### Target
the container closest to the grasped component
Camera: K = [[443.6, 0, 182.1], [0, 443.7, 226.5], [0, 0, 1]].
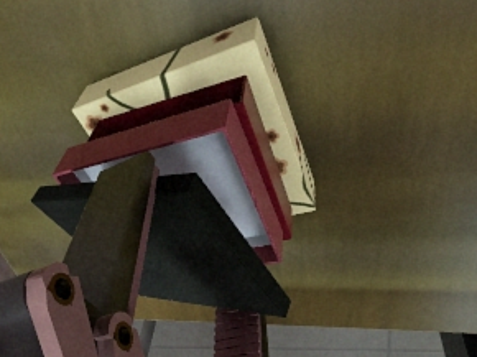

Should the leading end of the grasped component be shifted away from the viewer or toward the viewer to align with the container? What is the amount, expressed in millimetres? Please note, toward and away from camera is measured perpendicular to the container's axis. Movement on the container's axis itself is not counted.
away, 17 mm
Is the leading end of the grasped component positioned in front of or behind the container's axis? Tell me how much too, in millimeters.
in front, 17 mm
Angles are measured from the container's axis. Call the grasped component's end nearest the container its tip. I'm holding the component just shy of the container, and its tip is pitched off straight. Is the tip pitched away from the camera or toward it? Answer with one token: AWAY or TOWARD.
TOWARD
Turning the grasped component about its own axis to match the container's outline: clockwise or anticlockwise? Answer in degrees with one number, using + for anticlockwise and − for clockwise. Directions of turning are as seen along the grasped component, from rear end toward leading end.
-5.4
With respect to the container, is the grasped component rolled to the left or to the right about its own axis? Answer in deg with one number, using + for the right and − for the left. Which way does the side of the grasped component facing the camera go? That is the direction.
-5.4
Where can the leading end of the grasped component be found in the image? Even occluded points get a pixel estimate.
[164, 242]
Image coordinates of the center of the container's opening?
[171, 220]
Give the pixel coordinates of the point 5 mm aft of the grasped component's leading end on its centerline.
[159, 253]
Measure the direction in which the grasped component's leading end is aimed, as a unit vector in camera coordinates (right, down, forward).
[0.38, -0.81, 0.45]
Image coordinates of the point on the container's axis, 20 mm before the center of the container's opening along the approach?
[162, 251]
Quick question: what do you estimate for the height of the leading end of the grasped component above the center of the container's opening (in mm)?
29 mm
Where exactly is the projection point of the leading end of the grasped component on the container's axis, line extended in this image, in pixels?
[158, 267]
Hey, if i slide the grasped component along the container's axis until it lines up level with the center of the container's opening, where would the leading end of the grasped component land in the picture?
[177, 194]
